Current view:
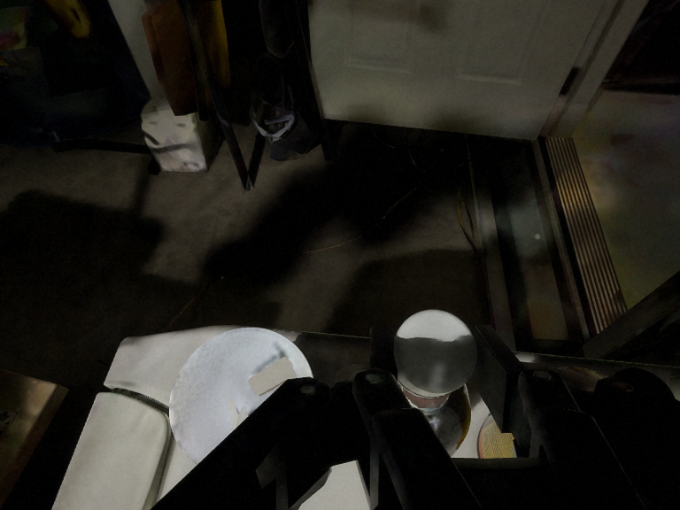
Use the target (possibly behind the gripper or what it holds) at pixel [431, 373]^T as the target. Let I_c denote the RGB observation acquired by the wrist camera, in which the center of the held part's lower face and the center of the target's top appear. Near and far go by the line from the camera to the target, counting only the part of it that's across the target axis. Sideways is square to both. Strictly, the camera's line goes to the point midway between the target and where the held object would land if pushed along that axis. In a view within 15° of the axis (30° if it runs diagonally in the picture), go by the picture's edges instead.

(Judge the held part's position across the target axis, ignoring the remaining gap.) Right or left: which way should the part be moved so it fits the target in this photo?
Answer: right
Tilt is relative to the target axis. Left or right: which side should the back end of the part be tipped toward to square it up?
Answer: Left
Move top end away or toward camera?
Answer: away
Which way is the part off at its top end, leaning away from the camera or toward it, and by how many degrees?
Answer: Toward the camera, 10°
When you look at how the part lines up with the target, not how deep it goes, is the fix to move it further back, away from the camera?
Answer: Yes
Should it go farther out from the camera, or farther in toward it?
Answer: Farther out from the camera, 9 mm.
